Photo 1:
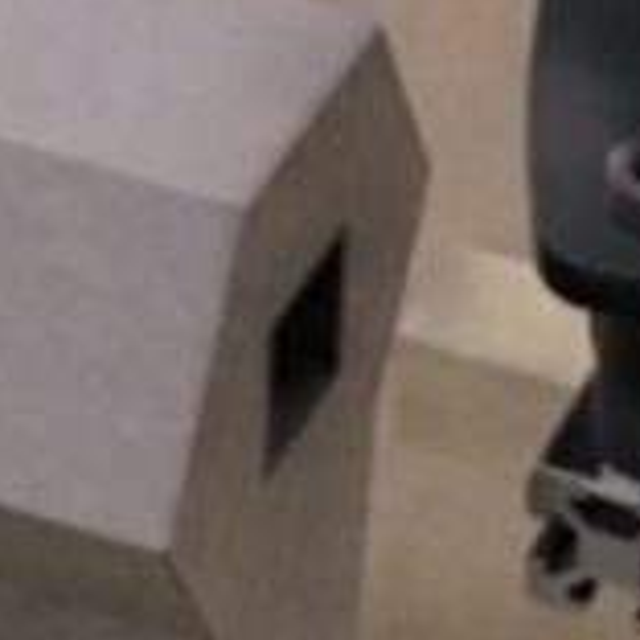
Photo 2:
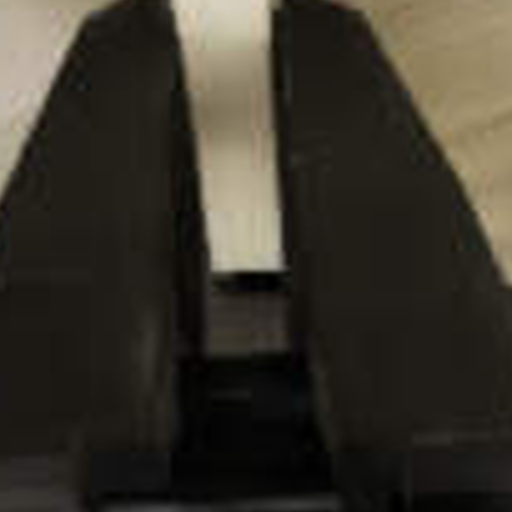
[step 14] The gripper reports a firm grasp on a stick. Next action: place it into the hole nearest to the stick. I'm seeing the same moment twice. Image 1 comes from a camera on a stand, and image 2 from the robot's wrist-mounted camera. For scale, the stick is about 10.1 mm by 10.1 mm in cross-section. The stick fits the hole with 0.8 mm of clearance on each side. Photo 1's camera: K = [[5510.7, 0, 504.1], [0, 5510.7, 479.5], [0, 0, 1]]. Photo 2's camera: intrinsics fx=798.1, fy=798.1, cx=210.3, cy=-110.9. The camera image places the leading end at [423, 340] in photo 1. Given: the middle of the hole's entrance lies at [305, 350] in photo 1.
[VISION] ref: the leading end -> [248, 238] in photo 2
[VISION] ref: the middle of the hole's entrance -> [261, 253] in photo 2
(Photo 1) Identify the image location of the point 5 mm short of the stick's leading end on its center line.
[491, 360]
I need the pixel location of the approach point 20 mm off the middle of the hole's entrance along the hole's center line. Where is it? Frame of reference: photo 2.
[251, 169]
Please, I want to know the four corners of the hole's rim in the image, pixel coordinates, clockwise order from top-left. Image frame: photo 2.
[226, 218], [300, 219], [300, 291], [220, 289]
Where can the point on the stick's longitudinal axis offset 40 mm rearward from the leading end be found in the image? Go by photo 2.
[227, 38]
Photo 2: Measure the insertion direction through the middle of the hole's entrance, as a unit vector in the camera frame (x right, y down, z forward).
[0.11, 0.83, 0.54]
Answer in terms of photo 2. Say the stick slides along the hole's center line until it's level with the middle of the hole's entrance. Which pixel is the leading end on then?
[253, 270]
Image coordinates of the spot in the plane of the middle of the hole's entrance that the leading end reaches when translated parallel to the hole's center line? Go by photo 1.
[314, 308]
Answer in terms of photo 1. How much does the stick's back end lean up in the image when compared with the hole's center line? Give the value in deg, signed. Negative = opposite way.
0
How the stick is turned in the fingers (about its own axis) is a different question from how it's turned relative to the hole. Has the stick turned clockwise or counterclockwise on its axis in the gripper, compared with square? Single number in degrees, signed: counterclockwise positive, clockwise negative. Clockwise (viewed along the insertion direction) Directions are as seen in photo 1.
-1
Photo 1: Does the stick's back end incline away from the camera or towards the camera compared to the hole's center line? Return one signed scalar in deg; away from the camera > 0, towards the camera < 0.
-1
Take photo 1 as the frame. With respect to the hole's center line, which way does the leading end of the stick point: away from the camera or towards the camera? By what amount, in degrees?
away, 1 degree
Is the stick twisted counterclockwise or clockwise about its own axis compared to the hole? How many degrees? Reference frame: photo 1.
counterclockwise, 4 degrees
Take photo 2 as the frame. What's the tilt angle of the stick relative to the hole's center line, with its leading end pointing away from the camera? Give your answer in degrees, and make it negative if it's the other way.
1
